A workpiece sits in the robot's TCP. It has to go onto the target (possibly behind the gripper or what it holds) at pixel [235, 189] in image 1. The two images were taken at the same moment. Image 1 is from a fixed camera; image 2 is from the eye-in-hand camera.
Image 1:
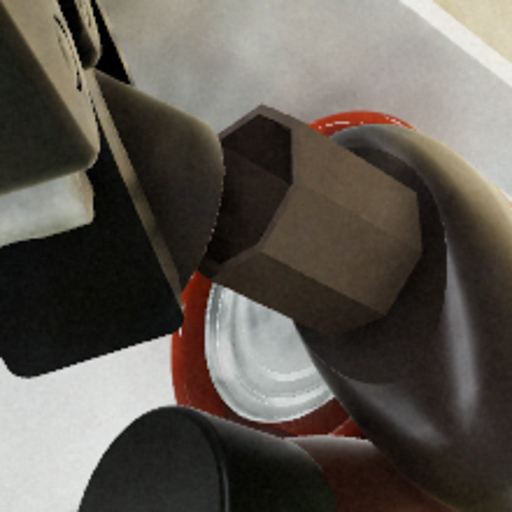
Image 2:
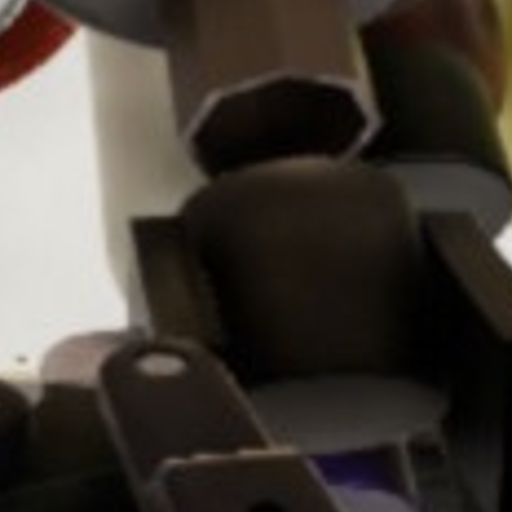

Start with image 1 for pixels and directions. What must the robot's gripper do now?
Swing the workpiece's back end 3.9° toward the top of the picture and 4.4° nearer to the camera, pivoting on its leading end. Move the workpiece 9.0 mm toward the top of the picture and 3.3 mm nearer to the camera. Then guide it straight on.
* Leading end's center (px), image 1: x=157, y=226
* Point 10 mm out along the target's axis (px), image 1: x=177, y=157
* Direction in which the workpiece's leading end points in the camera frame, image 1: [0.84, 0.33, 0.44]
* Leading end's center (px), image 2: x=291, y=214
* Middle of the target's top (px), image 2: x=279, y=132
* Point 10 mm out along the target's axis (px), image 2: x=293, y=199
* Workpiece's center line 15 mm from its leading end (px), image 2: x=307, y=325
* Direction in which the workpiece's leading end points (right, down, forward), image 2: [-0.01, -0.82, 0.58]
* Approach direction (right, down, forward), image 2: [-0.03, -0.76, 0.65]
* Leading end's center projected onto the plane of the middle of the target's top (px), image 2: x=283, y=174
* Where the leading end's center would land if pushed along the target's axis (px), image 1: x=192, y=243
